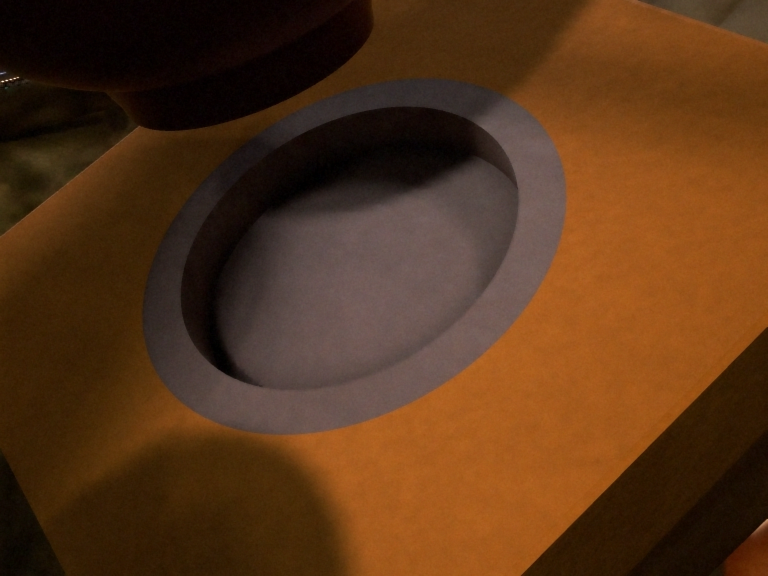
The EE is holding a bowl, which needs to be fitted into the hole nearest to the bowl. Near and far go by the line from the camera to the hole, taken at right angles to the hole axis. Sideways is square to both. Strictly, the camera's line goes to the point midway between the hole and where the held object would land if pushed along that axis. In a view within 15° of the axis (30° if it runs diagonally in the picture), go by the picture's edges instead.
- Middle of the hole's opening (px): (341, 233)
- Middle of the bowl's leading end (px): (249, 59)
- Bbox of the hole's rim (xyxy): [180, 106, 518, 389]
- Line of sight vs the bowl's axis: 70°
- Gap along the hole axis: 25 mm
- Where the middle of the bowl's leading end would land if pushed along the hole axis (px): (302, 148)
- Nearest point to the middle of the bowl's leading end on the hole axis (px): (285, 142)
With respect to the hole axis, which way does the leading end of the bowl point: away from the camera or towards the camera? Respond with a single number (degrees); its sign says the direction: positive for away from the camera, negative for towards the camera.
-10
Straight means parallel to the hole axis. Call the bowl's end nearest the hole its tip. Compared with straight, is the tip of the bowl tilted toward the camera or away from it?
The tip is tilted 10° toward the camera.
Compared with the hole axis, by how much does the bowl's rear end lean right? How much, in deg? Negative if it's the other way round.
+7
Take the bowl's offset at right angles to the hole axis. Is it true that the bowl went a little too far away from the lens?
Yes
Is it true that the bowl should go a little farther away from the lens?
No
